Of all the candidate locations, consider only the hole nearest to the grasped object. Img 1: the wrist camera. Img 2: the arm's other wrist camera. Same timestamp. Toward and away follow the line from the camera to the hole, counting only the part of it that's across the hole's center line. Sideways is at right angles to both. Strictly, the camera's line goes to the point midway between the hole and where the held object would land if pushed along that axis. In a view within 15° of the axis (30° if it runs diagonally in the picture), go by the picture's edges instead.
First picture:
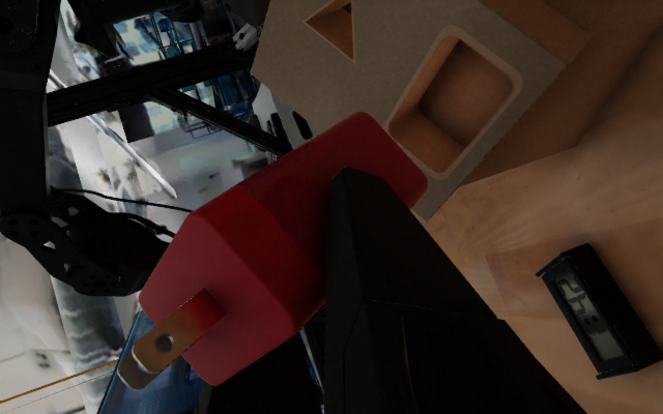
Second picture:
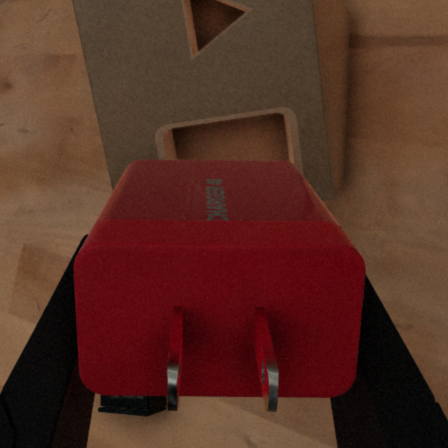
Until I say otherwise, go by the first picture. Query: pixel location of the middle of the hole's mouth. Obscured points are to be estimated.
(444, 110)
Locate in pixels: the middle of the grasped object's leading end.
(349, 191)
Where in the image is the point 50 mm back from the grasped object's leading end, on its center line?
(222, 297)
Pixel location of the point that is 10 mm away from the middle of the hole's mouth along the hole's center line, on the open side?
(431, 120)
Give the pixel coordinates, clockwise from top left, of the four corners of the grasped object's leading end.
(362, 102), (437, 184), (339, 261), (281, 196)
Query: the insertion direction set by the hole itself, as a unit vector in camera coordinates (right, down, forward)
[0.57, -0.49, 0.66]
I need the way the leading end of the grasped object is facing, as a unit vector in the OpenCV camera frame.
[0.54, -0.45, 0.71]
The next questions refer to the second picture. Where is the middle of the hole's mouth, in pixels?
(229, 158)
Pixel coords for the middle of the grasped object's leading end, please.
(211, 209)
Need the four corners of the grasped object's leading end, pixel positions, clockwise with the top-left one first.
(124, 158), (300, 159), (294, 257), (127, 256)
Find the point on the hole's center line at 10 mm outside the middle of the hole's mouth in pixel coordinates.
(228, 165)
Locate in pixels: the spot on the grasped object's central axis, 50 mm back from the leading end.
(217, 307)
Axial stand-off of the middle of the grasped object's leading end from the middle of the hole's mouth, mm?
57.1 mm
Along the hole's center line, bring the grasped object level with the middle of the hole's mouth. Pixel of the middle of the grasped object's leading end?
(219, 157)
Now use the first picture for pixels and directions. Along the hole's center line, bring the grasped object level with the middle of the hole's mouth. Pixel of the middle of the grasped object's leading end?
(437, 116)
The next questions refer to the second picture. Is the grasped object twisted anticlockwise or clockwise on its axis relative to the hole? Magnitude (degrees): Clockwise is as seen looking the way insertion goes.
clockwise, 9.9°
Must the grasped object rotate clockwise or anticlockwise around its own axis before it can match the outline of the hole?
anticlockwise
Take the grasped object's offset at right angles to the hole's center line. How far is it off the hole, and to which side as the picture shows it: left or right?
3.6 mm to the left
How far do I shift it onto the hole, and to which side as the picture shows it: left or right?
3.6 mm to the right
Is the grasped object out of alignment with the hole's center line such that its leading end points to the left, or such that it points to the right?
left
